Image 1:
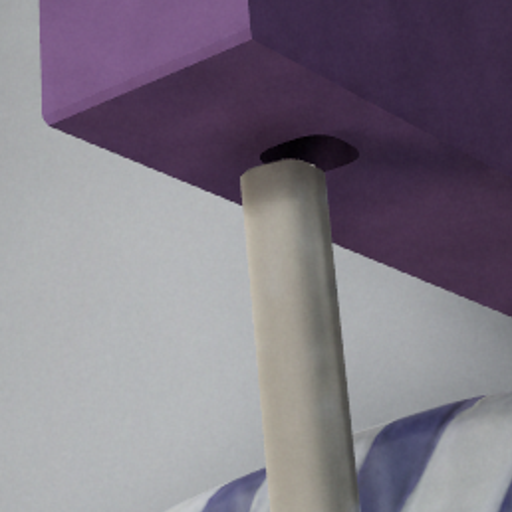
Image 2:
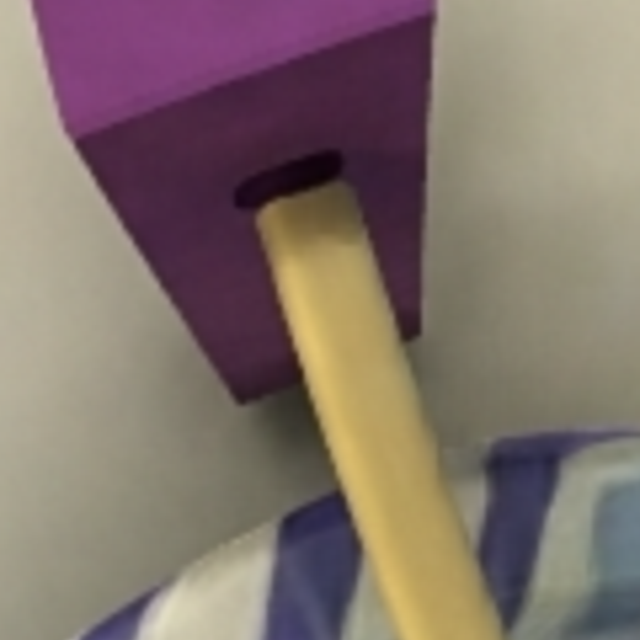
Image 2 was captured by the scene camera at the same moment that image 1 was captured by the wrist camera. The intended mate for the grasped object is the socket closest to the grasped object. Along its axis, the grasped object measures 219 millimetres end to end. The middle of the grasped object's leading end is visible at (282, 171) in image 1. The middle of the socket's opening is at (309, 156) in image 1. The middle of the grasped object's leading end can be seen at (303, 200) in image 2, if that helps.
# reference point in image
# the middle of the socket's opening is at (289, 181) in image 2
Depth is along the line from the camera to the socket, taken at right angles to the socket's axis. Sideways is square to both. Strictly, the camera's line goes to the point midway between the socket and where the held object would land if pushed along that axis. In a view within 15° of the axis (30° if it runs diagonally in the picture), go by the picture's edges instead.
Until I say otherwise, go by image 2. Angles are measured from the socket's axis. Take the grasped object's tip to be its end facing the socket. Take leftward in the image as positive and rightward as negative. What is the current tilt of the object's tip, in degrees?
-2°
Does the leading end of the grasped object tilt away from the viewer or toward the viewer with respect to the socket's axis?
toward
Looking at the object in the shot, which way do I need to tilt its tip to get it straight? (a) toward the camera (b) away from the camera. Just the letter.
b
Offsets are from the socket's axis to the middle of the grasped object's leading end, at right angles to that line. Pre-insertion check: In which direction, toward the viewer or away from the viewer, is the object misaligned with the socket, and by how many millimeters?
Toward the viewer, 3.8 mm
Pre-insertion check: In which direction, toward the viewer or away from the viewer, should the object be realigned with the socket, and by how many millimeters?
Away from the viewer, 3.8 mm
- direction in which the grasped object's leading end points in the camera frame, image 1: [-0.10, -0.95, 0.30]
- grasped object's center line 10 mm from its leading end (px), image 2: (364, 392)
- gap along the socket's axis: 0.0024 m
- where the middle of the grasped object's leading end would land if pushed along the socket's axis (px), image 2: (289, 156)
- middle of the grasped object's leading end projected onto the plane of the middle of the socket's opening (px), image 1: (279, 138)
